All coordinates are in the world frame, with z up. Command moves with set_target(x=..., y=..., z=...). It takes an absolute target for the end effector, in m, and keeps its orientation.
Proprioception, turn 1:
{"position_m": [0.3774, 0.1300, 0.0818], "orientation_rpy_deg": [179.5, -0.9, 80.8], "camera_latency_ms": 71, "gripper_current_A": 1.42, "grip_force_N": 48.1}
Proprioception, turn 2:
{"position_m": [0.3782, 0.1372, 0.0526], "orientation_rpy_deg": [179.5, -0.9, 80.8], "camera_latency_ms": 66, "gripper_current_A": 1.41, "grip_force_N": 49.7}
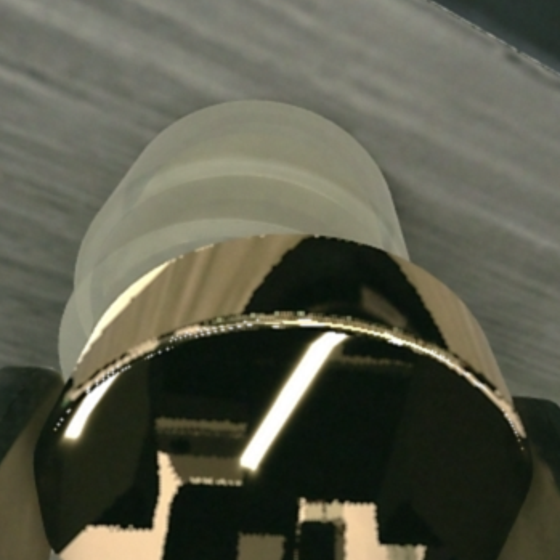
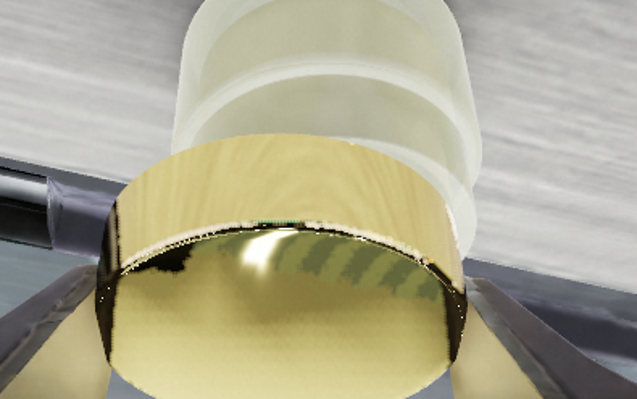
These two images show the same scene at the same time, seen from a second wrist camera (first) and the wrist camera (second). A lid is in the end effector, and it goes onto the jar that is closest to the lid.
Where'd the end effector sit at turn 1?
[0.3774, 0.1300, 0.0818]

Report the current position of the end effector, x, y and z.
[0.3782, 0.1372, 0.0526]

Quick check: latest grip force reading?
49.7 N

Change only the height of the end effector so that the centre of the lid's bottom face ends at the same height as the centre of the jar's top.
set_target(x=0.3782, y=0.1372, z=0.0481)
